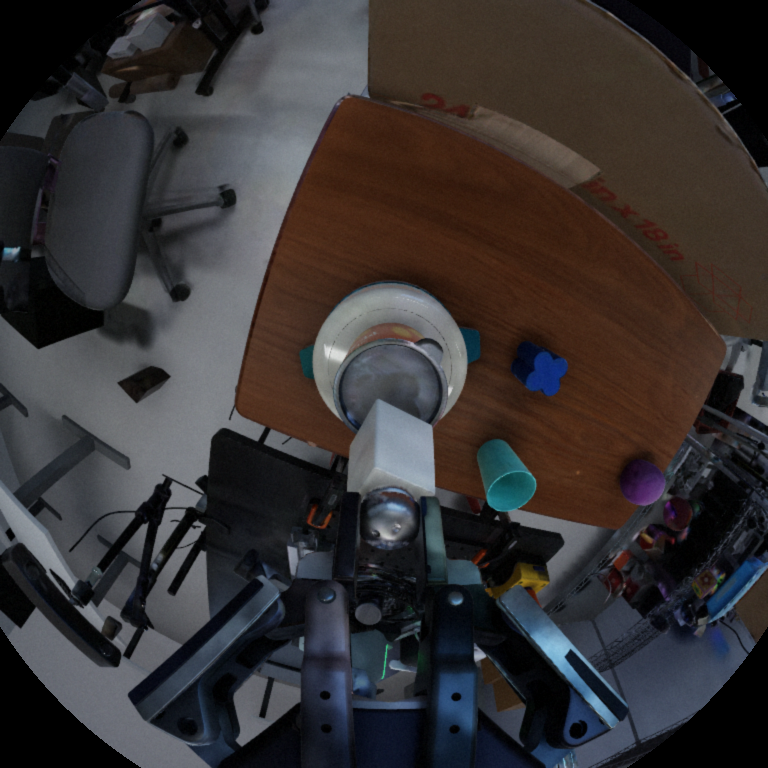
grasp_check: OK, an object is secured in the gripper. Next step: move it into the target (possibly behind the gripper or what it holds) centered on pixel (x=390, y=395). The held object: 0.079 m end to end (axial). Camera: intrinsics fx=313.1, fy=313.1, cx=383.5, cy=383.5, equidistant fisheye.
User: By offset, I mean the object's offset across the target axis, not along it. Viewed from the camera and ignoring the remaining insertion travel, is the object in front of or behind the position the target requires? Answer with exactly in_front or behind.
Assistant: behind
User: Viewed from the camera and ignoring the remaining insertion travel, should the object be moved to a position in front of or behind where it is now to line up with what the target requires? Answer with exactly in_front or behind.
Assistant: in_front
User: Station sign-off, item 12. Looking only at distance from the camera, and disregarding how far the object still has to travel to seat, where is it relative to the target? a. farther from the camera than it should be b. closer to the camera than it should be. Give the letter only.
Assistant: a
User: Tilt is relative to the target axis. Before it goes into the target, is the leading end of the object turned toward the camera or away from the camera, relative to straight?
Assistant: away
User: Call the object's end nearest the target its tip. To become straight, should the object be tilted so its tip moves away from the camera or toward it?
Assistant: It should be tilted so its tip moves toward the camera.
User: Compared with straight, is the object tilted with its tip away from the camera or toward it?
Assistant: It's tilted with its tip away from the camera.
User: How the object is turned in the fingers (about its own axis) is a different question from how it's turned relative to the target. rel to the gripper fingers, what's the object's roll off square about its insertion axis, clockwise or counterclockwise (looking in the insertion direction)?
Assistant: clockwise
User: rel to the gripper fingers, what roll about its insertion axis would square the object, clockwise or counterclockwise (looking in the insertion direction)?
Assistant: counterclockwise
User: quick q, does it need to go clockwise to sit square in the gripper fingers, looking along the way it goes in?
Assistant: no
